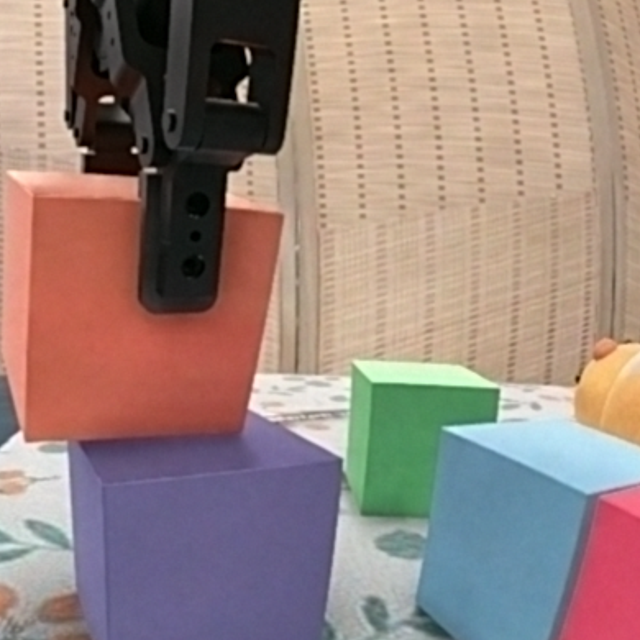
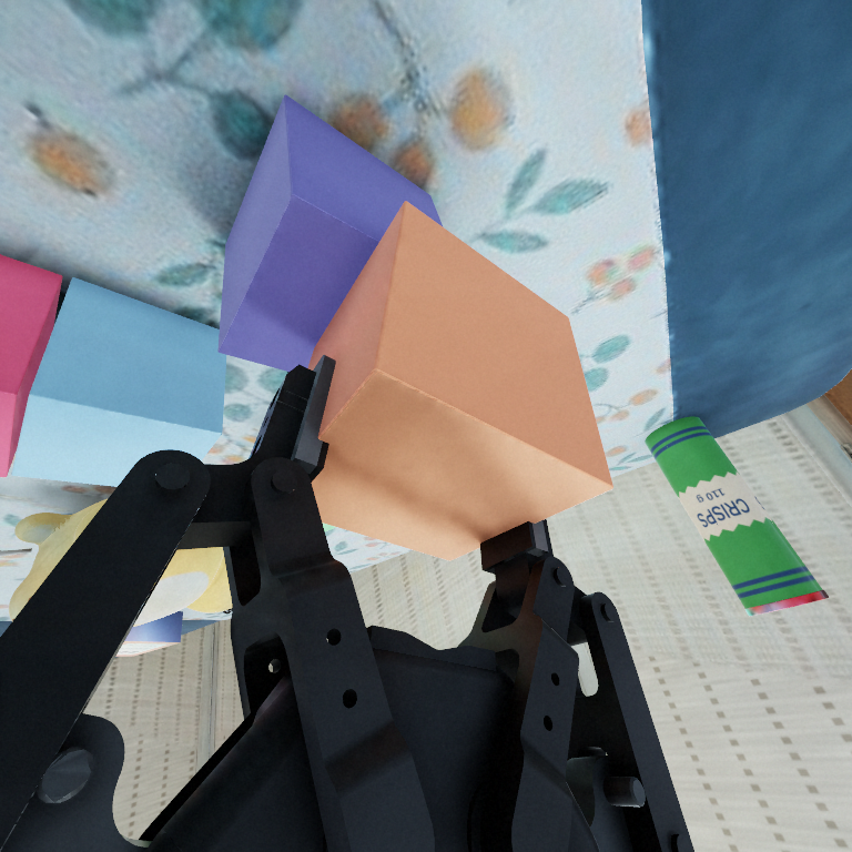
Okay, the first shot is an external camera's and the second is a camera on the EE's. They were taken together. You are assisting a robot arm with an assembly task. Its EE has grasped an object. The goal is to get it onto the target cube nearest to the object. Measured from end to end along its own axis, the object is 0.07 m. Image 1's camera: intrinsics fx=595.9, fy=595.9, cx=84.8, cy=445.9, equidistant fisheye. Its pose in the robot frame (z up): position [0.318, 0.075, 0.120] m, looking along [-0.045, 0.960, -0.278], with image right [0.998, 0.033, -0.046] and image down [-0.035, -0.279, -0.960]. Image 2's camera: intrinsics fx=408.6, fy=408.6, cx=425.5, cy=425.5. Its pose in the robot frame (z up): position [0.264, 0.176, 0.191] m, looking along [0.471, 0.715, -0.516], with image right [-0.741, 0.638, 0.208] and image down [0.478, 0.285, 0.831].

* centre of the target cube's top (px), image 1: (190, 436)
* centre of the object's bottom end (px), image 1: (111, 388)
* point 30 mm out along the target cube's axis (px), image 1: (189, 343)
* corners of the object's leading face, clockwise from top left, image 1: (1, 352), (170, 350), (243, 433), (24, 444)
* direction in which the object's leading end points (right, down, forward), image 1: [-0.07, 0.86, 0.51]
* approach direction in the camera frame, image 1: [0.05, 0.96, 0.28]
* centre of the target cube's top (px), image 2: (343, 322)
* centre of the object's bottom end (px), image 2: (434, 333)
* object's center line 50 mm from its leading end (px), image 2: (428, 439)
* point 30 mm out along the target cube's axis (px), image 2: (352, 382)
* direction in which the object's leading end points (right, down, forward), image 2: [0.05, -0.79, 0.61]
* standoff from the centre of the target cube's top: 12 mm
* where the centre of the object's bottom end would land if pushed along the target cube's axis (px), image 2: (427, 311)
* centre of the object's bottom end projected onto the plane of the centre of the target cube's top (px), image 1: (112, 422)

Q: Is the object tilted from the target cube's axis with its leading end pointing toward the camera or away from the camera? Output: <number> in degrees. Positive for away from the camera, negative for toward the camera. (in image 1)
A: 14

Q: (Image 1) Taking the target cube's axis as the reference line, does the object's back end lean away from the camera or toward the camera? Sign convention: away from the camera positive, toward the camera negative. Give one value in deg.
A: -14

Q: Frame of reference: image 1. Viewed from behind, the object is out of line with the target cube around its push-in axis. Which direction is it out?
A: Counterclockwise

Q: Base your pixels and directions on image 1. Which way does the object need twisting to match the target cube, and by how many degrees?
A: Clockwise, 4°

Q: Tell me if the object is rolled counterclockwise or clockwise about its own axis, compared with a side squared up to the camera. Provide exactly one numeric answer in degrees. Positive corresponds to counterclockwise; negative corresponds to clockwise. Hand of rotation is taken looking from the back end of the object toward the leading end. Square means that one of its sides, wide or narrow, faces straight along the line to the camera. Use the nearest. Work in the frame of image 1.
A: 17

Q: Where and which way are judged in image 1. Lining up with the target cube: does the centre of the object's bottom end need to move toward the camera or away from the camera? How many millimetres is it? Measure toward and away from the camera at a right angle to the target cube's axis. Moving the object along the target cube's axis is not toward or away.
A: toward, 21 mm

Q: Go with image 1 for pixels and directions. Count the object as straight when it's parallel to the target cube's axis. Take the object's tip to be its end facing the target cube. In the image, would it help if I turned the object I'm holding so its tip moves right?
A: Yes

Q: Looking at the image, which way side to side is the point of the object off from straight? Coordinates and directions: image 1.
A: Left

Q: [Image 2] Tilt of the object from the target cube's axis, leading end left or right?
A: right

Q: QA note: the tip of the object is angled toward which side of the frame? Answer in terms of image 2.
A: Right
